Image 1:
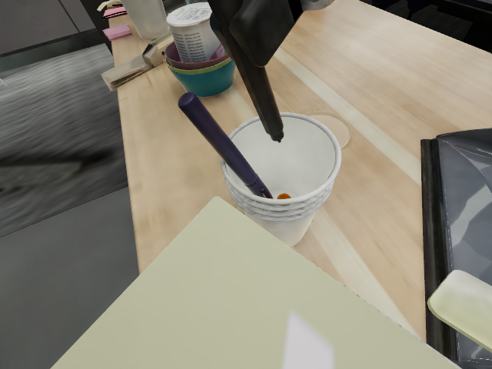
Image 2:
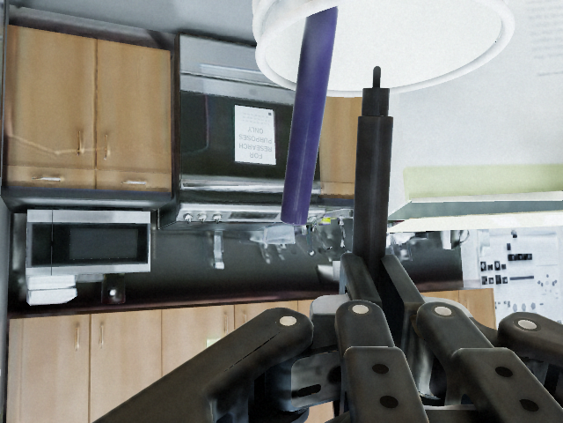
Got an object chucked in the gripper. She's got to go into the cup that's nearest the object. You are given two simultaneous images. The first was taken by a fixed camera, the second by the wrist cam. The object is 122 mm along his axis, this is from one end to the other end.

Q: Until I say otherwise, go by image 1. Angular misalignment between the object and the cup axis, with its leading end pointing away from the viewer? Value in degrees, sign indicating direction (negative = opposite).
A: 10.2

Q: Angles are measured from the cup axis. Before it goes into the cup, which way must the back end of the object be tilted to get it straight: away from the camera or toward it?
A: The back end must be tilted 10.2° away from the camera.

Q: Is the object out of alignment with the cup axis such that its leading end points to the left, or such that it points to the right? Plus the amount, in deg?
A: Right, 12.3°

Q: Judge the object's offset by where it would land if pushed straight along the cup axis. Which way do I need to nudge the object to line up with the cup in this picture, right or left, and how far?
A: Left, 1 mm

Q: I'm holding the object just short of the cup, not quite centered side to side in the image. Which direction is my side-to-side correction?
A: Leftward.

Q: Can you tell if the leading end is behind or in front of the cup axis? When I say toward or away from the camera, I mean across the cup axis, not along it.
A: Behind

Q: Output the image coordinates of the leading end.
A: (279, 142)

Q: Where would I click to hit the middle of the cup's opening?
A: (278, 151)

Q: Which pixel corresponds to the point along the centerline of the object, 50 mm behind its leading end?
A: (256, 81)

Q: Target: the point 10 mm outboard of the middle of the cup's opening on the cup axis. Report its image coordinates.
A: (278, 140)

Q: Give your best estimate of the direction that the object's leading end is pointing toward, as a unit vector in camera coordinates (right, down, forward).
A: [0.34, 0.41, 0.85]

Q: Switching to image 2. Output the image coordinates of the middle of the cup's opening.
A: (379, 56)

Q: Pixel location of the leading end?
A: (377, 65)

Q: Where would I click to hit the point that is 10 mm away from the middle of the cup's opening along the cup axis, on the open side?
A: (381, 86)

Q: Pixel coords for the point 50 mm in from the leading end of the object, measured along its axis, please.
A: (369, 223)

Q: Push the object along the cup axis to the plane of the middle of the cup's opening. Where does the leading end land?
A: (376, 51)

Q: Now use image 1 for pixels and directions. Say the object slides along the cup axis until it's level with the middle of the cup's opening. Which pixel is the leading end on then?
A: (279, 146)
